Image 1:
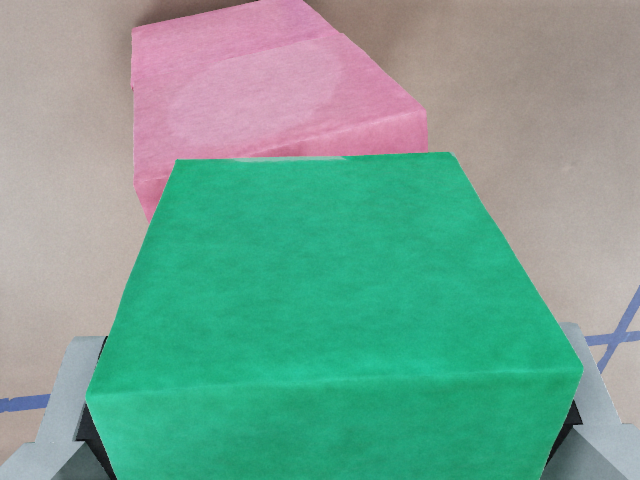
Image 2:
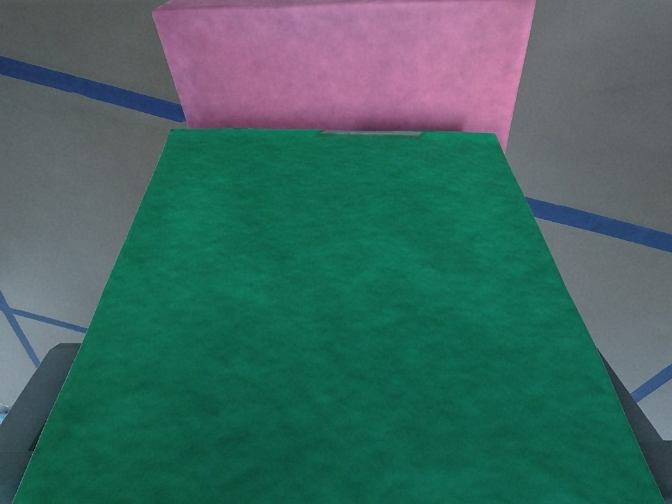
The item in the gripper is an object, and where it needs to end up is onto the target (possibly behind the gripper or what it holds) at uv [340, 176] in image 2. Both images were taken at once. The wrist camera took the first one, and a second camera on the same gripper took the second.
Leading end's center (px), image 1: (317, 277)
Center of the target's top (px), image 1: (308, 266)
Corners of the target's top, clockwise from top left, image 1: (129, 182), (429, 109), (434, 325), (211, 390)
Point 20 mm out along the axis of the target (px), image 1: (332, 328)
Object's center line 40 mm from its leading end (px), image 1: (319, 462)
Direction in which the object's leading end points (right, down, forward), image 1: [-0.01, -0.56, 0.83]
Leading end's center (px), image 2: (331, 256)
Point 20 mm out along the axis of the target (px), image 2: (317, 247)
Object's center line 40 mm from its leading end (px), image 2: (345, 501)
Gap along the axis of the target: 13.7 mm
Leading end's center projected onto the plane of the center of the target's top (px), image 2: (345, 209)
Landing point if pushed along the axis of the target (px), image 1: (301, 237)
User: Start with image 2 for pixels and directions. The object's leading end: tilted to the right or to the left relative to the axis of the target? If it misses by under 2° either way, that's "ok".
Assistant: Left
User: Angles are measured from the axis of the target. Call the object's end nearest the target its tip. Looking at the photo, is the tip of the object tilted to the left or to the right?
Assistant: To the left.
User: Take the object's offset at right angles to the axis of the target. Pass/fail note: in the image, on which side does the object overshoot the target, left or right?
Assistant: Right
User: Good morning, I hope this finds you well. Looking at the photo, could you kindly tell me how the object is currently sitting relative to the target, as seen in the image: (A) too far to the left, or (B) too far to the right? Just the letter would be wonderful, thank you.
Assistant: B
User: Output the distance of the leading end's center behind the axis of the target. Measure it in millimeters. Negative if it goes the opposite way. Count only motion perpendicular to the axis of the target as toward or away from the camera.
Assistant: +7.5
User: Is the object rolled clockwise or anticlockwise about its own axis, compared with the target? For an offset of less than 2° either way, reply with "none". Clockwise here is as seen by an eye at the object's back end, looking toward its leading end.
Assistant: Clockwise
